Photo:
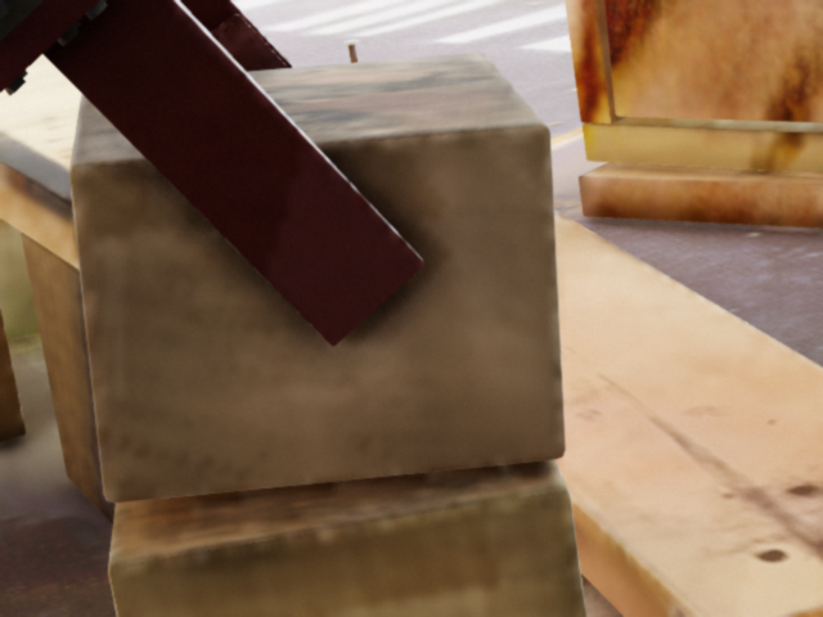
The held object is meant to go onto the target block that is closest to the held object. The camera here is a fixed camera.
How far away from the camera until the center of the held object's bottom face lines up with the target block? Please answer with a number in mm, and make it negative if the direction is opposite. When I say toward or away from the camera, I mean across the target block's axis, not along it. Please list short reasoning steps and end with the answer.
Leading end at [322, 414], target block at [327, 450]
Gap along the axis ≈ 5.4 mm
Pushed straight on, it lands at [326, 439]
Its miss has a component of 10.6 px away from the camera
Scale that way ≈ 1.63 px/mm
Offset = 10.6 / 1.63 = 6.5 mm
=> -6.5

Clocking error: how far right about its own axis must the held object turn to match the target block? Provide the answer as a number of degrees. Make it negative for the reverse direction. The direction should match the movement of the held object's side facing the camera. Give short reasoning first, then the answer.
Across its leading end, its midline runs from [108, 435] to [531, 394]
Matched to the target block, that would run from [109, 433] to [532, 396]
So it's rolled about 1° right
=> -1

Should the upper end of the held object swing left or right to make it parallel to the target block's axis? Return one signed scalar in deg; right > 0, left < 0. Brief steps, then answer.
Leading end at [322, 414]
50 mm back along its center line: [303, 173]
If it were straight, that would be at [282, 176]
The difference has a component of 21.0 px right
At about 5.11 px/mm, that's 21.0 / 5.11 = 4.1 mm
Its upper end leans asin(4.1 / 50) = 5° that way, so its leading end points left
=> -5
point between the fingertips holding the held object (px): [353, 238]
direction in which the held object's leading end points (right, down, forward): [0.06, 0.96, 0.28]
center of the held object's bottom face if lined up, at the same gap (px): [323, 425]
